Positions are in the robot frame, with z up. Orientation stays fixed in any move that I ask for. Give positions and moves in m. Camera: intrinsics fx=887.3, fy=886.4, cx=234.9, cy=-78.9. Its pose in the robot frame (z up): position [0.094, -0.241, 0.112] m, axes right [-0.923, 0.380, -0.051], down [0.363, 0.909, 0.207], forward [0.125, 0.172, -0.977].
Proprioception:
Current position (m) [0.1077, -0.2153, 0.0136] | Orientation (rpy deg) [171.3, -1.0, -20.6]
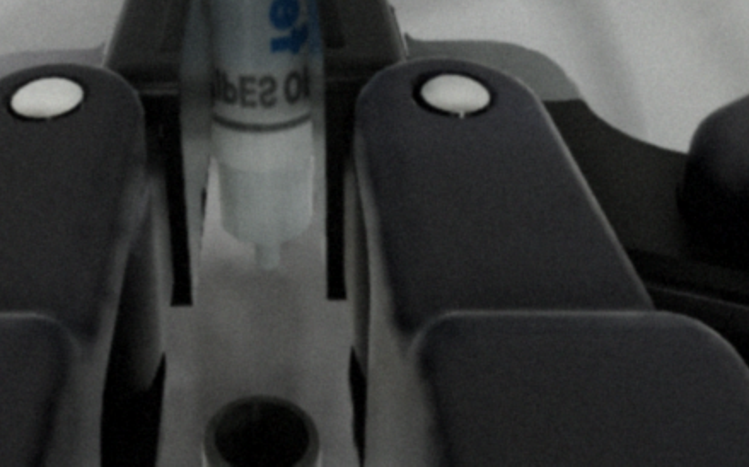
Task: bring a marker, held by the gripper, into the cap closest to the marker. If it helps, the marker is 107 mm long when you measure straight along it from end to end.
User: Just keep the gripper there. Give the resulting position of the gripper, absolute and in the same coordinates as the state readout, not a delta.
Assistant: [0.1077, -0.2153, 0.0136]
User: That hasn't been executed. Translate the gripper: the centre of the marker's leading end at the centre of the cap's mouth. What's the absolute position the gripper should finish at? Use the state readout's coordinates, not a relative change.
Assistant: [0.1163, -0.1956, 0.0172]
